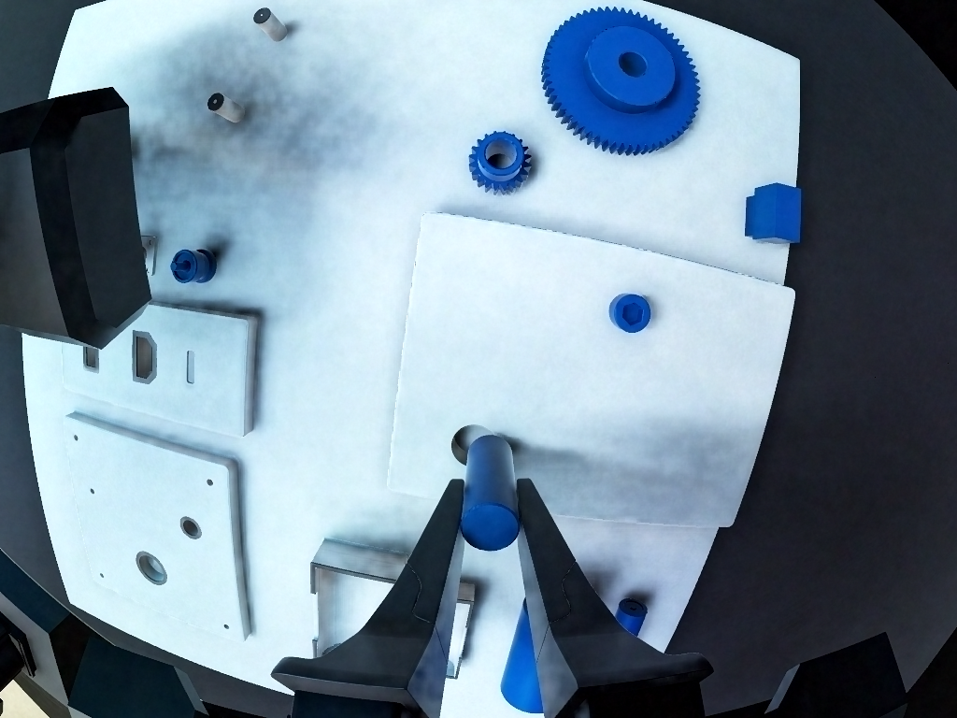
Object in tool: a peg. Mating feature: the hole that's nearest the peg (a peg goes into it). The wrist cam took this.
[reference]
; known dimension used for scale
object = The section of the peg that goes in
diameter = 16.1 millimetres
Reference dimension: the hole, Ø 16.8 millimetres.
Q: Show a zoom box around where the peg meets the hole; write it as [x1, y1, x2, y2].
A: [400, 400, 560, 560]
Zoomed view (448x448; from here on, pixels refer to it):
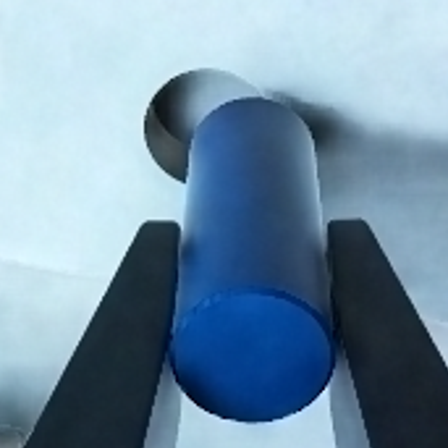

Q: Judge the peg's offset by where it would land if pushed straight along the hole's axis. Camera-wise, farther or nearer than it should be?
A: Farther

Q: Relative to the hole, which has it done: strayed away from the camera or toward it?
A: away

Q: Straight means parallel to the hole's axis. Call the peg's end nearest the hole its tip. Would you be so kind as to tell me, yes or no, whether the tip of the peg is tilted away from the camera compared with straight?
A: No

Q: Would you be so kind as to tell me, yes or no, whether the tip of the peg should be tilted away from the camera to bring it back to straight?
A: Yes

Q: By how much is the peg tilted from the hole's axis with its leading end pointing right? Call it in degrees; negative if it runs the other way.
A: 0

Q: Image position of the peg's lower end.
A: (252, 152)

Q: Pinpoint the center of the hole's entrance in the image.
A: (208, 129)

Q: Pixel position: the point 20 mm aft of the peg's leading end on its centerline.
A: (253, 222)

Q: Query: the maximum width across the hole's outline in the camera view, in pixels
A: 127

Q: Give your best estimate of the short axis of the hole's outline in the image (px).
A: 117

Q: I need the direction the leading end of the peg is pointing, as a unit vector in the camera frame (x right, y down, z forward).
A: [0.02, -0.22, 0.98]

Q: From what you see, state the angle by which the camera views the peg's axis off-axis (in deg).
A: 24

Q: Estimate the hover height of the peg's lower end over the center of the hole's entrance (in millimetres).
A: 3.7

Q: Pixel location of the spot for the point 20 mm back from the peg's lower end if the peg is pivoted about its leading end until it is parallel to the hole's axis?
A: (253, 217)

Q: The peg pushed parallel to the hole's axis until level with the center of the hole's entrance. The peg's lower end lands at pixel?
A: (251, 142)
